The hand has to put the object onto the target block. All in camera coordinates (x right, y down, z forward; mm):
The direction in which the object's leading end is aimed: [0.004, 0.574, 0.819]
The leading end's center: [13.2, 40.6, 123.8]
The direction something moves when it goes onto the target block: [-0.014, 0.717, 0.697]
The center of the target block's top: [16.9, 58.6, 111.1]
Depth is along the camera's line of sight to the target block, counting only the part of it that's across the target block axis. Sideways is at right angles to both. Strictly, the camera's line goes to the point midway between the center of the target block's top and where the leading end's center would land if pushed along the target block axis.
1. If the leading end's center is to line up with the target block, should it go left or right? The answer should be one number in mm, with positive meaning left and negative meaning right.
-10.4

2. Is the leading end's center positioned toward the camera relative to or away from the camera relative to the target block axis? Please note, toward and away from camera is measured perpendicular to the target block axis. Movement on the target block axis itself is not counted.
Away

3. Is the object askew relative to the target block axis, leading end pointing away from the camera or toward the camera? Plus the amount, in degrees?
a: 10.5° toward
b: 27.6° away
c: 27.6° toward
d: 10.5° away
d
